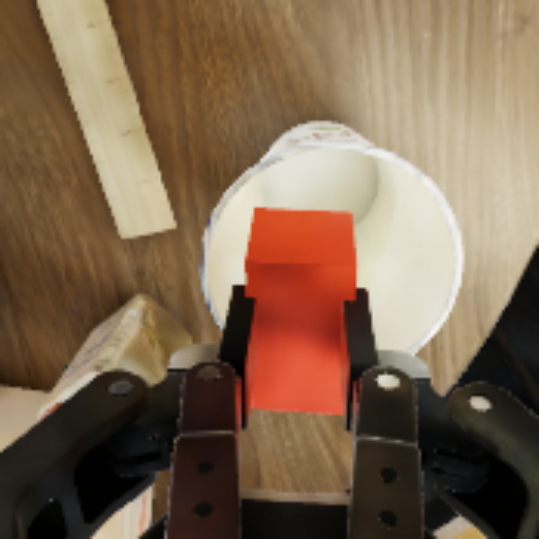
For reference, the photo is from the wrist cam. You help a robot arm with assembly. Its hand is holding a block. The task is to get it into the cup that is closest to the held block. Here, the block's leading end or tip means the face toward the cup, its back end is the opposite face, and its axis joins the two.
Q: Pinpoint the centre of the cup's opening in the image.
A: (329, 272)
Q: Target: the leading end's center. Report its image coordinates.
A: (301, 285)
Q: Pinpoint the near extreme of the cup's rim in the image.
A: (324, 149)
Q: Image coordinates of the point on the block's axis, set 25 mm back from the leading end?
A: (299, 336)
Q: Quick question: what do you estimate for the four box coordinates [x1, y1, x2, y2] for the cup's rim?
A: [207, 150, 455, 375]
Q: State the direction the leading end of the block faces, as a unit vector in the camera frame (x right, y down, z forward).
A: [0.07, -0.57, 0.82]
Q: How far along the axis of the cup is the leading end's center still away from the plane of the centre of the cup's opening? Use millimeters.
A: Hard to tell at this size: probably 2 to 24 mm. A closer look would settle it.
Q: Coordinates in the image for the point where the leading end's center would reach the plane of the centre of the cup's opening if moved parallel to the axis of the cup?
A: (301, 273)
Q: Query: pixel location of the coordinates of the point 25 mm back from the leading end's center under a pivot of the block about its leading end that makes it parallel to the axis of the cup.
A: (301, 322)
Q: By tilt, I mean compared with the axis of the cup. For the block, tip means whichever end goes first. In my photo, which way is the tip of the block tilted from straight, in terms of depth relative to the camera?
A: Toward the camera
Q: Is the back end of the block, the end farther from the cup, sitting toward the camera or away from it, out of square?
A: Away from it
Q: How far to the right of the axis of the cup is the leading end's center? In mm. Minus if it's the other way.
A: -9
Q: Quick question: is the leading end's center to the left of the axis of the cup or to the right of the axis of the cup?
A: left
